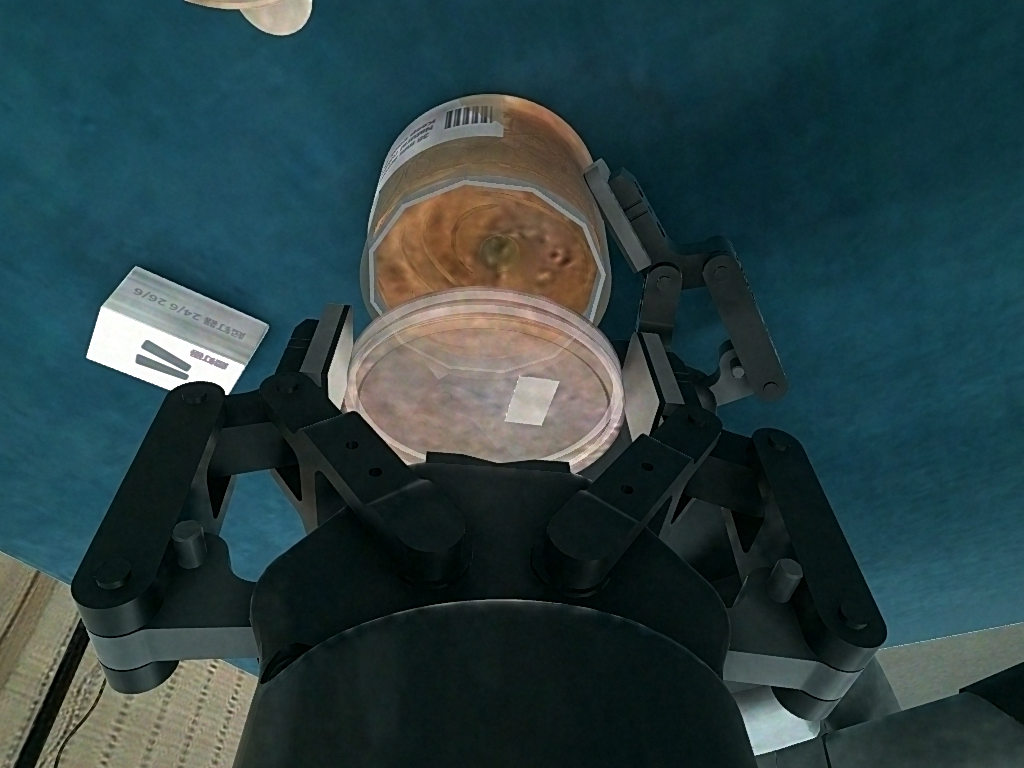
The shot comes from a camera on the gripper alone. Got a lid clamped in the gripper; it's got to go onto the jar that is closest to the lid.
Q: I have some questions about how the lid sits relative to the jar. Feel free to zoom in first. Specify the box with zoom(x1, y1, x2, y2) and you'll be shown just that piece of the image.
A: zoom(210, 90, 740, 620)
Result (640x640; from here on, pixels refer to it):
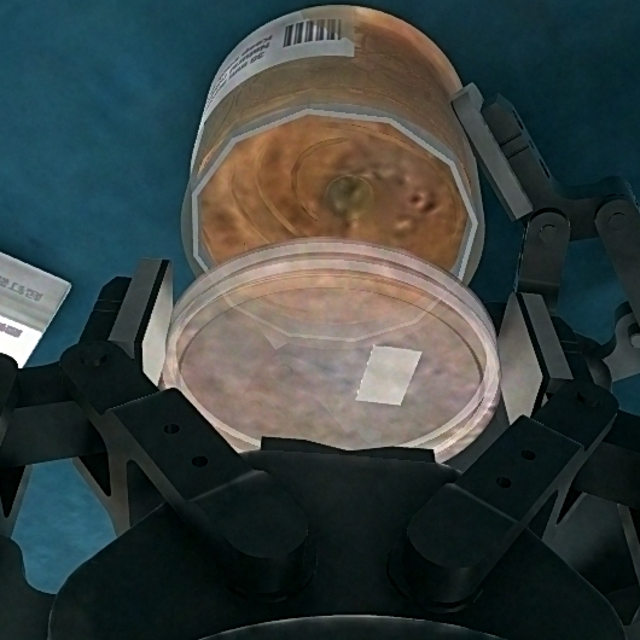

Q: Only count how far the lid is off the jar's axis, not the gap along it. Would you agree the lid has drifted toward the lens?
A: No

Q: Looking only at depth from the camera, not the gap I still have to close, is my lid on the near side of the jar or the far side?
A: It's on the far side.

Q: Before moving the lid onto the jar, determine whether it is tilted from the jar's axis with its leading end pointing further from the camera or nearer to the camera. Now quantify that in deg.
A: nearer, 4°

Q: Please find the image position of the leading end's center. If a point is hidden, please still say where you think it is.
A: (332, 362)

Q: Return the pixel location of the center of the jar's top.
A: (333, 240)

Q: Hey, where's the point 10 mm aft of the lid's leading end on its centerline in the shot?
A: (331, 392)

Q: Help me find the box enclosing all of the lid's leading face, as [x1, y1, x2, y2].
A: [165, 237, 497, 454]

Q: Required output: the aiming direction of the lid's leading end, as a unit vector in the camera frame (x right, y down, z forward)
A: [0.00, -0.76, 0.66]

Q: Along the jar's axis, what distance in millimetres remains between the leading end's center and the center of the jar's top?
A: 31 mm

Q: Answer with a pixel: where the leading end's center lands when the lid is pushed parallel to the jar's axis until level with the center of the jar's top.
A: (334, 285)

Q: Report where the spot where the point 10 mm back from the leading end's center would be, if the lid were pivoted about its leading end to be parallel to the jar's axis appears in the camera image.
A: (331, 390)
